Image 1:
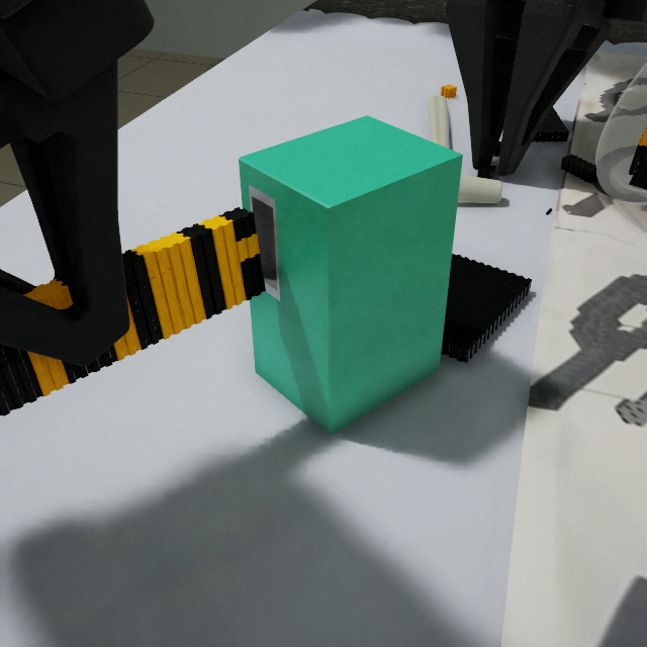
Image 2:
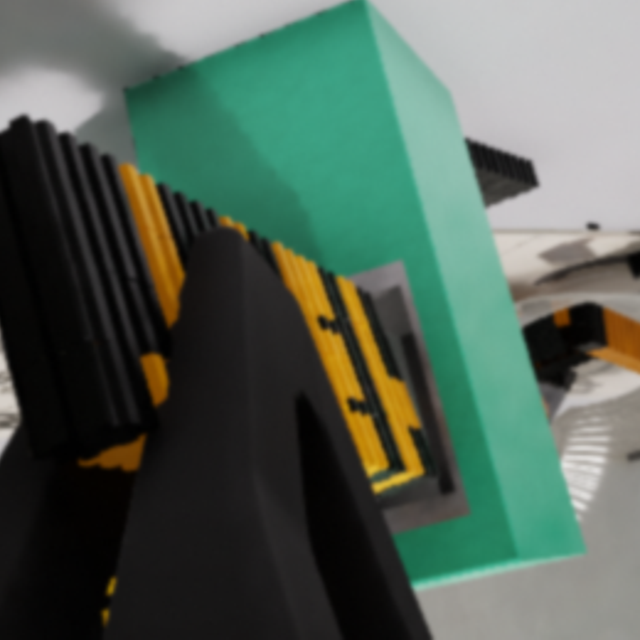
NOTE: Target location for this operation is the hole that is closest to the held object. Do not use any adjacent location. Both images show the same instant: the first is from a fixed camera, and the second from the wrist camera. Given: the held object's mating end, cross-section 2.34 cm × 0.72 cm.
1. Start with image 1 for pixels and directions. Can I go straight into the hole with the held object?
Not yet. Roll the held object 6.6 degrees clockwise, as seen from its rear end. Then slide it straight in.
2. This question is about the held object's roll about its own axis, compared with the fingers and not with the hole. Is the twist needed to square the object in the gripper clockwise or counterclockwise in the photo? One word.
clockwise
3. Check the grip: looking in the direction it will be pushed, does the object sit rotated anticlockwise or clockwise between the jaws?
It sits rotated anticlockwise between the jaws.
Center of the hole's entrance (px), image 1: (264, 244)
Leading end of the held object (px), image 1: (253, 249)
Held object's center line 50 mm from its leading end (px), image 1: (80, 323)
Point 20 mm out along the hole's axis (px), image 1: (202, 270)
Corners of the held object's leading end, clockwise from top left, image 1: (239, 206), (254, 212), (266, 290), (252, 283)
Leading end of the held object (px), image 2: (380, 392)
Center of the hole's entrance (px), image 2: (390, 395)
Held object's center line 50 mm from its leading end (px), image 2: (201, 333)
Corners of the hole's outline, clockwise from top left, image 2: (330, 306), (400, 284), (456, 492), (380, 511)
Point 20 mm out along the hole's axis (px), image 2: (336, 380)
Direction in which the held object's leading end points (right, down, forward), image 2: [0.44, 0.25, 0.86]
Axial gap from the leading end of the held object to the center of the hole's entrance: 3.8 mm
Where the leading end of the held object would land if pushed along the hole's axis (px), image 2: (389, 395)
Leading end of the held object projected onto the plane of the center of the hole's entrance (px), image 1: (265, 244)
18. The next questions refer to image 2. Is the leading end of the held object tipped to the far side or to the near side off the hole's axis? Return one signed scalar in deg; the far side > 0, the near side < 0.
-0.6
